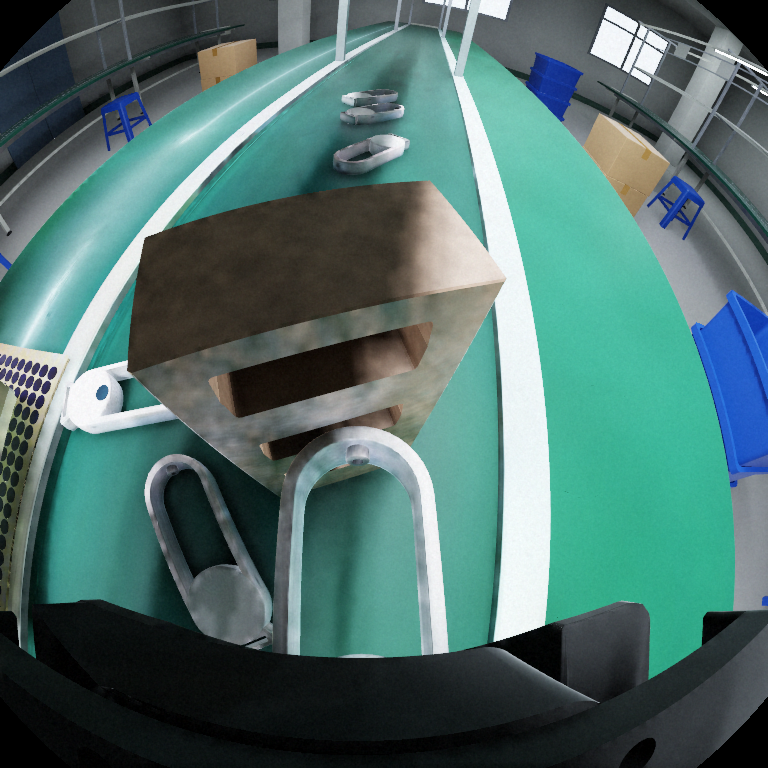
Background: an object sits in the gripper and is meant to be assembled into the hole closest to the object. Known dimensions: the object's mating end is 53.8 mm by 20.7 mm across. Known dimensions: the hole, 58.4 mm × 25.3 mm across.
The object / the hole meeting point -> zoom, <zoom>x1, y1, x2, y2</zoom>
<zoom>190, 310, 570, 690</zoom>
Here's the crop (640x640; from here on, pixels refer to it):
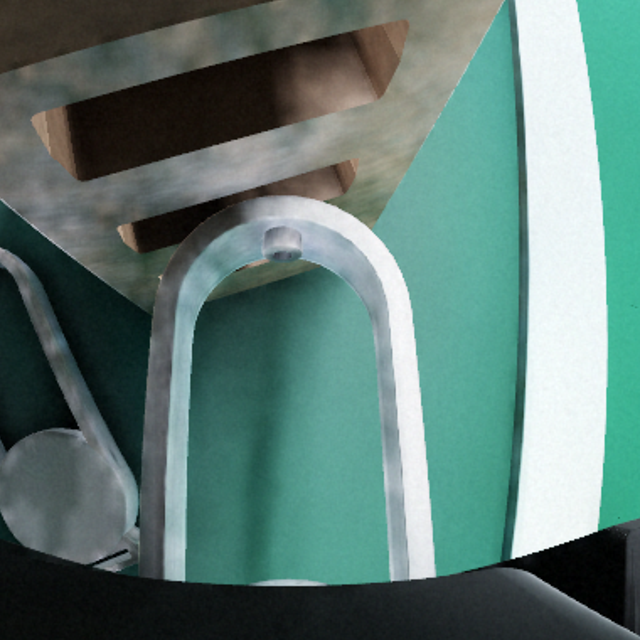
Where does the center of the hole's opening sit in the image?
(242, 209)
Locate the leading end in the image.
(282, 212)
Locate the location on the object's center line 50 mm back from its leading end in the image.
(283, 426)
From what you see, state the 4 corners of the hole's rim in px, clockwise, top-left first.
(111, 228), (364, 155), (349, 193), (136, 255)
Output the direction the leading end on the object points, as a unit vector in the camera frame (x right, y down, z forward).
[-0.04, -0.79, 0.62]
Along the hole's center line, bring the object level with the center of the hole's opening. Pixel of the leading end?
(277, 198)
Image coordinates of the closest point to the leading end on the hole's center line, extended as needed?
(246, 224)
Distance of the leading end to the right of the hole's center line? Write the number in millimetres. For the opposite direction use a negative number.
9
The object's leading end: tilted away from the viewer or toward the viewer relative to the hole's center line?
away
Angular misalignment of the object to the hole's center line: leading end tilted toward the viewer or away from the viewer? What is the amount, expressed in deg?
away, 14°
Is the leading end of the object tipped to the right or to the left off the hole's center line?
right
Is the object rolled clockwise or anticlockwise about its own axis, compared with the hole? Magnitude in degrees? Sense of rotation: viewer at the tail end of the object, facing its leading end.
0°
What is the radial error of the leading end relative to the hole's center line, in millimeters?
9 mm
